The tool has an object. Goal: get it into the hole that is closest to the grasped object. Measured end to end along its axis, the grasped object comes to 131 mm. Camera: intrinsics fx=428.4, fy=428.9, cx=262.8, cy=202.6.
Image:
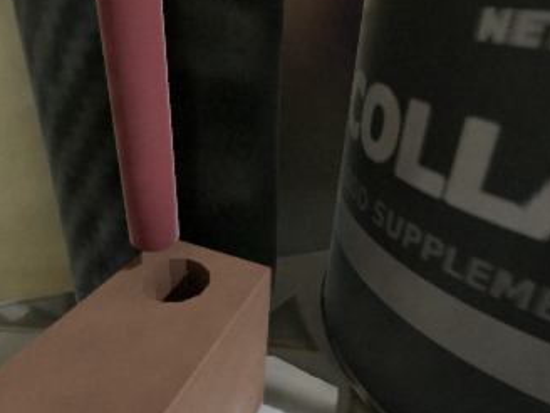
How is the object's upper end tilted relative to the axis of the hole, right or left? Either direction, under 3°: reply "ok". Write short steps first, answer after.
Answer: Lower end at [155, 242]
30 mm back along its center line: [137, 75]
If it were straight, that would be at [139, 74]
The difference has a component of 2.1 px left
At about 6.91 px/mm, that's 2.1 / 6.91 = 0.3 mm
Its upper end leans asin(0.3 / 30) = 1° that way, so its lower end points right
=> ok

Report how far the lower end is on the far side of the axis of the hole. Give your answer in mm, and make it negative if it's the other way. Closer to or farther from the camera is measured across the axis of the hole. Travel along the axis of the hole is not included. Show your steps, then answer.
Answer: Lower end at [155, 242], hole at [175, 278]
Gap along the axis ≈ 6.7 mm
Pushed straight in, it lands at [158, 271]
Its miss has a component of 9.3 px to the far side
Scale that way ≈ 3.24 px/mm
Offset = 9.3 / 3.24 = 2.9 mm
=> 2.9

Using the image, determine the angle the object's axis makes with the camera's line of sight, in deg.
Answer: 56
